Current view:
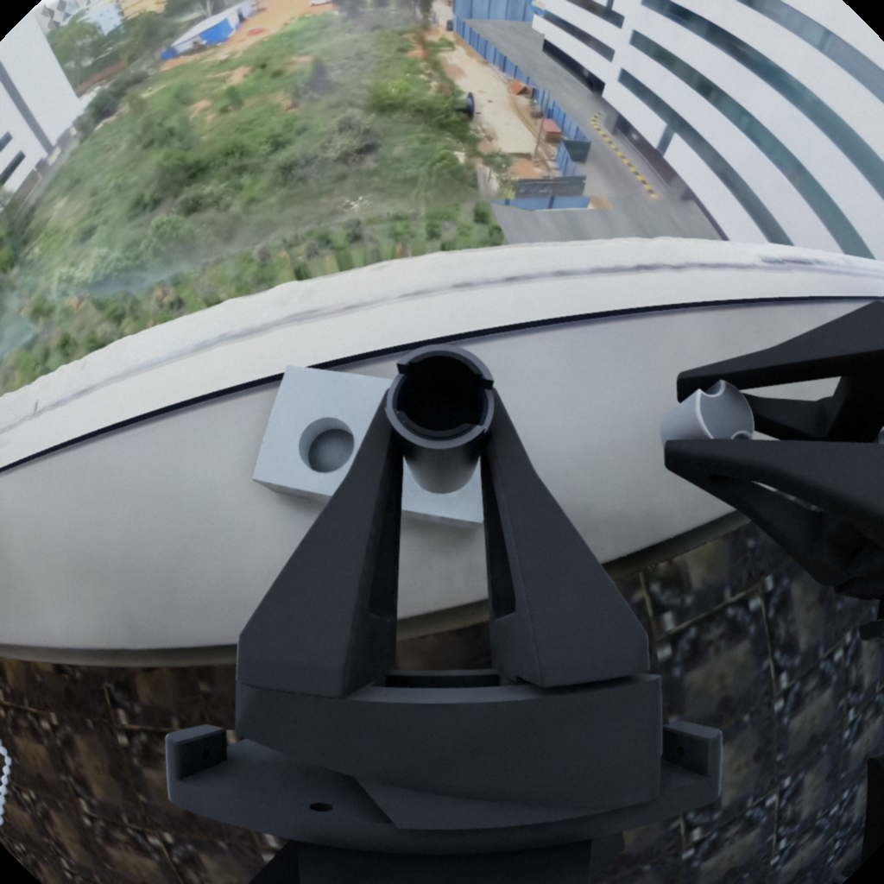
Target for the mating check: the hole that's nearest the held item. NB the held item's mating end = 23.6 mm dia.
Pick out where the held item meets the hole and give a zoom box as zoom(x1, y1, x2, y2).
zoom(350, 300, 610, 560)
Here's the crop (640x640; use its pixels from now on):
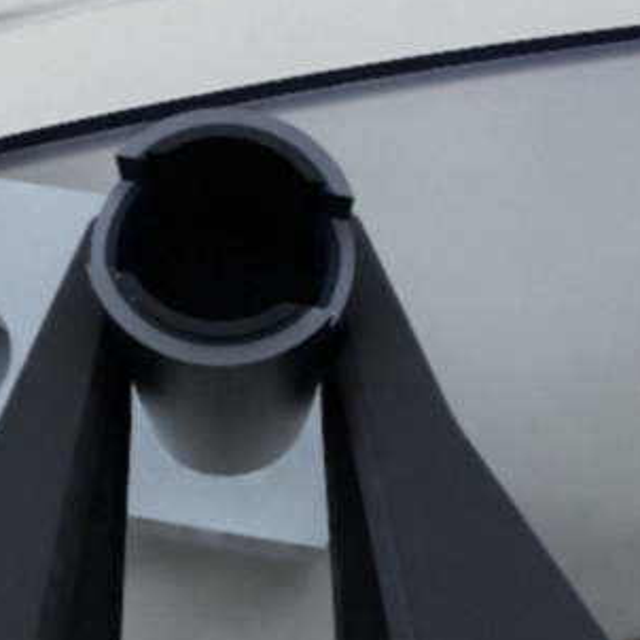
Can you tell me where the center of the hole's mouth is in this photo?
(223, 403)
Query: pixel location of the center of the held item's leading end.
(227, 394)
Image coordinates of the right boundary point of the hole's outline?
(297, 404)
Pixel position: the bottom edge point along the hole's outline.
(223, 477)
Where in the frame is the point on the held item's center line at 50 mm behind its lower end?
(223, 272)
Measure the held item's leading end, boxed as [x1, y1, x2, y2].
[145, 315, 310, 476]
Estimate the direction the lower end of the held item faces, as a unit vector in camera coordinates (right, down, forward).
[0.01, 0.27, 0.96]
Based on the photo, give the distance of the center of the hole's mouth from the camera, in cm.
16.8 cm
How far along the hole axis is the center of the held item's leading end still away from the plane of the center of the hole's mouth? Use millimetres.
Hard to tell when looking along the axis: probably 18 to 36 mm. A side view would settle it.
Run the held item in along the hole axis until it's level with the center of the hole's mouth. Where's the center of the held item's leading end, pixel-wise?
(225, 433)
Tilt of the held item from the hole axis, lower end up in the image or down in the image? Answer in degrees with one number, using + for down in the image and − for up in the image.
-2
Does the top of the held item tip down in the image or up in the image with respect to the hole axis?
down
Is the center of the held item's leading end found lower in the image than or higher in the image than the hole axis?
lower
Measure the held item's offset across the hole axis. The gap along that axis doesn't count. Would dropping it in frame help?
No
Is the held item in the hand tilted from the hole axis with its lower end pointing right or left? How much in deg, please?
right, 1°
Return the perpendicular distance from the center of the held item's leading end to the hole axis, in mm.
5.1 mm
